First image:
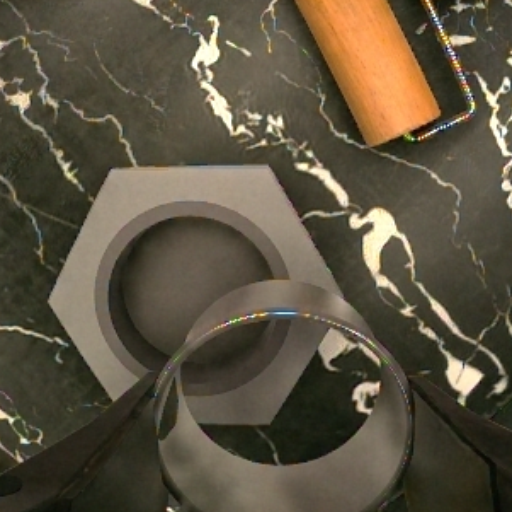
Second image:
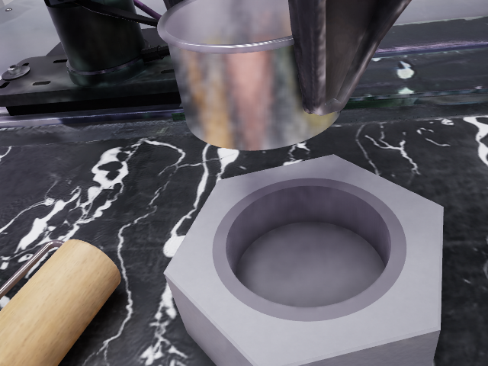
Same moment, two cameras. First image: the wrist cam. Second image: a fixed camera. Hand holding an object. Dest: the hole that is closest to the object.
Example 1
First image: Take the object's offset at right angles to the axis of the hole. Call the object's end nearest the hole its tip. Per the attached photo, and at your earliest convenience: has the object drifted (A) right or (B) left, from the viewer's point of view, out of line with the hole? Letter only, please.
A

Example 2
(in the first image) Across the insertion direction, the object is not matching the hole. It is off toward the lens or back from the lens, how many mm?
Back from the lens, 4.8 mm.

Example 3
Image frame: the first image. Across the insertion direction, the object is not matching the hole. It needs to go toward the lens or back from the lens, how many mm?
Toward the lens, 4.8 mm.
